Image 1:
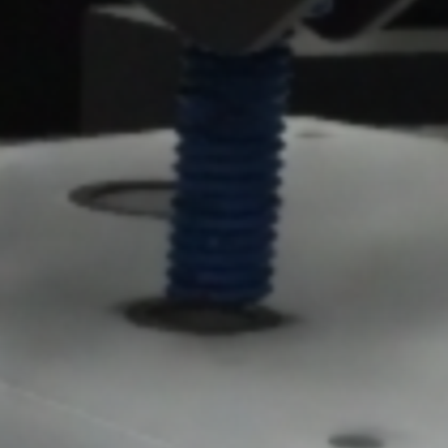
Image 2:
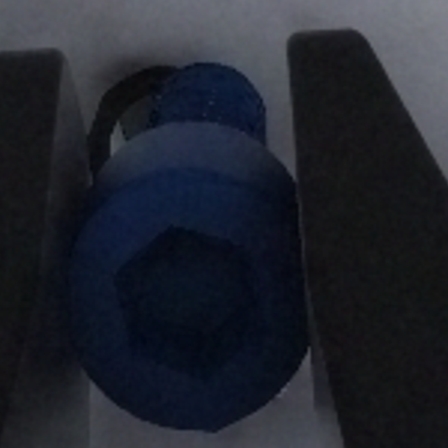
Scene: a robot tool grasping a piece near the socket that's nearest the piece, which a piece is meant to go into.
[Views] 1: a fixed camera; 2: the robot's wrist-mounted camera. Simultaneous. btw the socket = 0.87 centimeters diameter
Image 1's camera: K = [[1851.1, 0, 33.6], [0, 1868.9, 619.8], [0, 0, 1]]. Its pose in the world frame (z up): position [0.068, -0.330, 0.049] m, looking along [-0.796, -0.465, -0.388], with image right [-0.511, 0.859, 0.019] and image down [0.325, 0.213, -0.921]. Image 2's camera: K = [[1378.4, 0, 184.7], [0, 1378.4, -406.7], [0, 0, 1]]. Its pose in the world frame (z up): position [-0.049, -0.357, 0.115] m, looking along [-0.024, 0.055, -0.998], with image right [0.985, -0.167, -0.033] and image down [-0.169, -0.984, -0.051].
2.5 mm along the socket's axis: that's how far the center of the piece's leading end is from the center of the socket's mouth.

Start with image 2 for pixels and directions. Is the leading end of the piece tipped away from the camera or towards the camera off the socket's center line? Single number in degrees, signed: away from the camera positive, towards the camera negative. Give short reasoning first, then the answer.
If it were straight, the piece would be seen about 18° from end-on
It's seen about 17° from end-on
Its back end leans 18 - 17 = 1° towards the camera, so its leading end points away from the camera
Answer: 1

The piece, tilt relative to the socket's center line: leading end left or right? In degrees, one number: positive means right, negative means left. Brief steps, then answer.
Leading end at (207, 119)
20 mm back along its center line: (195, 235)
If it were straight, that would be at (201, 239)
The difference has a component of 6.9 px left
At about 18.22 px/mm, that's 6.9 / 18.22 = 0.4 mm
Its back end leans asin(0.4 / 20) = 1° that way, so its leading end points right
Answer: 1

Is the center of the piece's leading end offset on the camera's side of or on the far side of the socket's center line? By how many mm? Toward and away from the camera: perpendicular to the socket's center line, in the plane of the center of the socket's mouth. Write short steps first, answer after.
Image 2: leading end at (207, 119), socket at (170, 153)
Image 1: leading end at (217, 294), socket at (201, 314)
Let g be the gap along the axis, d the offset away from image 2's camera, and s the offset to the right in image 2
s ≈ 2.4 mm
In image 2 it looks -2.5 mm out along the axis: 0.33 g + 0.94 d - 0.03 s = -2.5
In image 1 it looks 1.5 mm out along the axis: 0.97 g + 0.15 d - 0.18 s = 1.5
Solving: g = 2.5 mm, d = -3.5 mm
Answer: camera's side, 3.5 mm
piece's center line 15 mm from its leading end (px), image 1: (234, 84)
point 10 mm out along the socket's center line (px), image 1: (209, 181)
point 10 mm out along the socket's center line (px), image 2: (163, 209)
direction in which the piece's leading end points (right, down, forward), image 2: [0.05, 0.06, 1.00]
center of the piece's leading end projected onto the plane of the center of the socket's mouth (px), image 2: (208, 107)
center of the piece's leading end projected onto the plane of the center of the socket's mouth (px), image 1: (215, 327)
